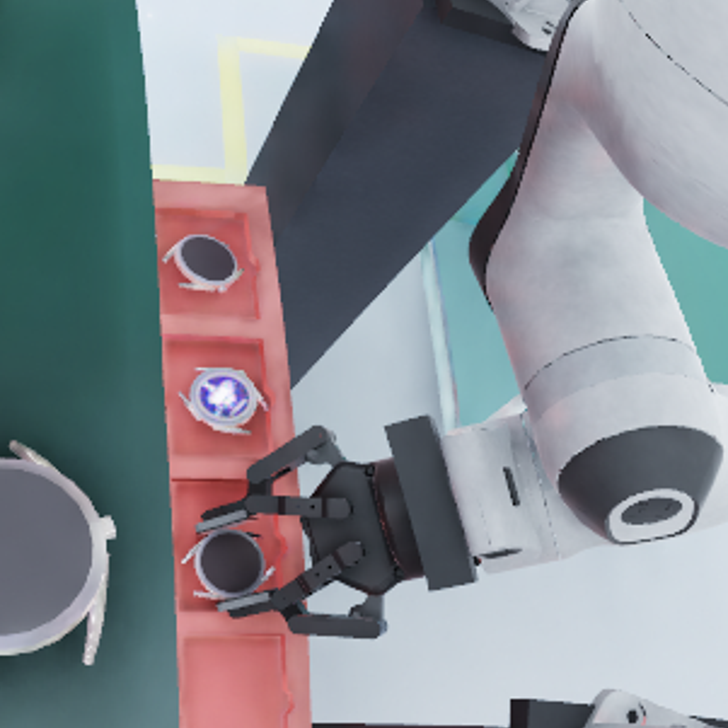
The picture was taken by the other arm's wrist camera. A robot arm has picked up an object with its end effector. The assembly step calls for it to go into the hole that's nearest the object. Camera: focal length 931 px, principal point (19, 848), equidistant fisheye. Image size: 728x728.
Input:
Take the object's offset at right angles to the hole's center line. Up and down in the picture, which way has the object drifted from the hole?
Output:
Down

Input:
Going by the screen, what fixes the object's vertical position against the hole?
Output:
Bring it higher

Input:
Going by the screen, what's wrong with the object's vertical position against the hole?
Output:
It's low
